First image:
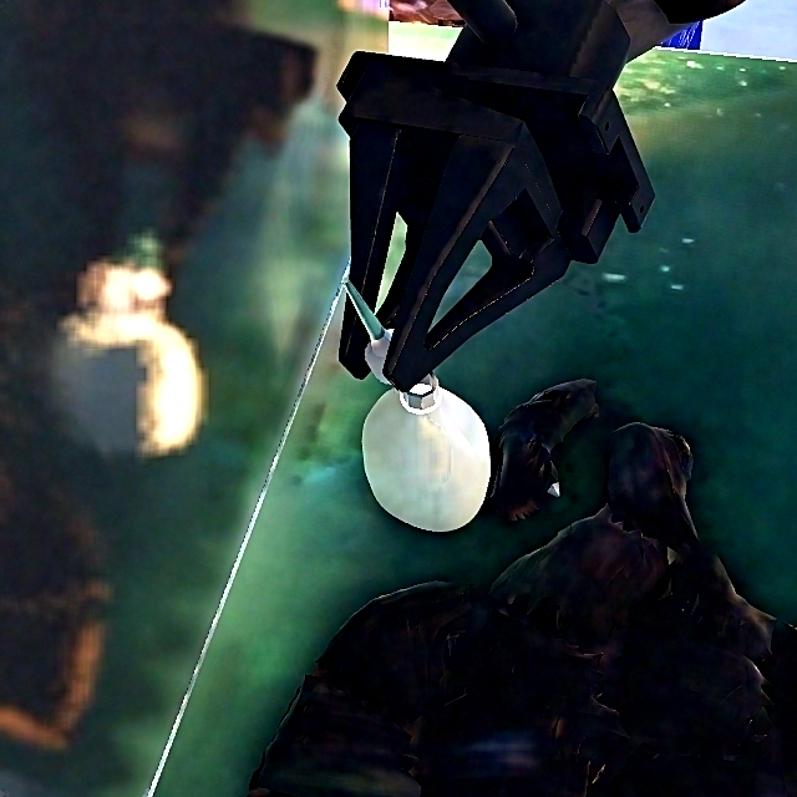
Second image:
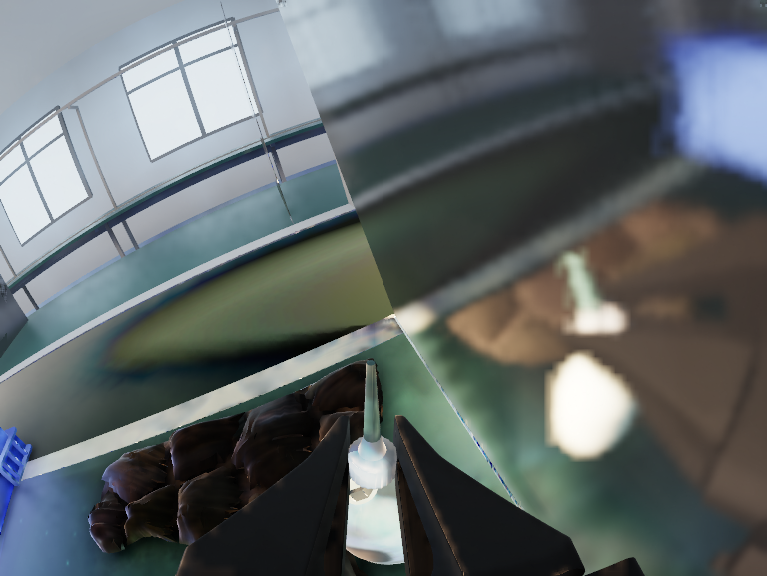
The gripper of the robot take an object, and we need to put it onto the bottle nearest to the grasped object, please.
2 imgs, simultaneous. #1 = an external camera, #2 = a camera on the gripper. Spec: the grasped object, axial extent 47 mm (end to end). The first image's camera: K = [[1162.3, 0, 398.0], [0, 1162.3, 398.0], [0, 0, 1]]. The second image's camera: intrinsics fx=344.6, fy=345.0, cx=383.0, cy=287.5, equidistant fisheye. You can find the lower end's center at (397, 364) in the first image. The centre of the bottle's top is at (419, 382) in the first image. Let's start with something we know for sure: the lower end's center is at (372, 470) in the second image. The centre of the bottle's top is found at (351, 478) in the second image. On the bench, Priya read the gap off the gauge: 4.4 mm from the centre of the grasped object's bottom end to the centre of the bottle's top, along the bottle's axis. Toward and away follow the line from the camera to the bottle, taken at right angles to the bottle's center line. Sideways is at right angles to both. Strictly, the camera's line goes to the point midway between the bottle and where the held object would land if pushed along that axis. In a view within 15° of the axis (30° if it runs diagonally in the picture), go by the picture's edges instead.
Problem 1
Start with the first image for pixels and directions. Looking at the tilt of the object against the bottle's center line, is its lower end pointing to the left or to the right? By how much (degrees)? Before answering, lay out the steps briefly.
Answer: Lower end at (397, 364)
30 mm back along its center line: (365, 312)
If it were straight, that would be at (390, 310)
The difference has a component of 26.1 px to the left
At about 3.18 px/mm, that's 26.1 / 3.18 = 8.2 mm
Its top leans asin(8.2 / 30) = 16° that way, so its lower end points to the right
=> 16° right

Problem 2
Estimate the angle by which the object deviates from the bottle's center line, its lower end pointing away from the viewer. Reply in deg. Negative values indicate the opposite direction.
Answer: -2

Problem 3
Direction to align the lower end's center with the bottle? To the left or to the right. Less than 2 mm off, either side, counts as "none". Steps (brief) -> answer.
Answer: Lower end at (397, 364), bottle at (419, 382)
Gap along the axis ≈ 4.4 mm
Pushed straight on, it lands at (397, 372)
Its miss has a component of 20.9 px to the left
Scale that way ≈ 2.97 px/mm
Offset = 20.9 / 2.97 = 7.0 mm
=> right

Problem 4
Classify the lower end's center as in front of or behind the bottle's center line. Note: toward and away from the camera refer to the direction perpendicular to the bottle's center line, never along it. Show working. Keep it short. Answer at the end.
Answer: The first image: lower end at (397, 364), bottle at (419, 382)
The second image: lower end at (372, 470), bottle at (351, 478)
Let g be the gap along the axis, d the offset away from the first image's camera, and s the offset to the right in the first image
s ≈ -7.0 mm
In the first image it looks 6.6 mm out along the axis: 0.55 g + 0.83 d + 0.01 s = 6.6
In the second image it looks -1.8 mm out along the axis: 0.51 g - 0.86 d - 0.05 s = -1.8
Solving: g = 4.4 mm, d = 5.1 mm
=> behind
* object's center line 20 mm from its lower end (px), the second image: (371, 432)
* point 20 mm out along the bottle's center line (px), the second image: (332, 451)
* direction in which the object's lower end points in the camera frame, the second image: [-0.01, 0.90, 0.43]
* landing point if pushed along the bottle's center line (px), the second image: (375, 475)

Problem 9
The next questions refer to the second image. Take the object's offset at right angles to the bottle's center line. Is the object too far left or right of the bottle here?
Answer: right
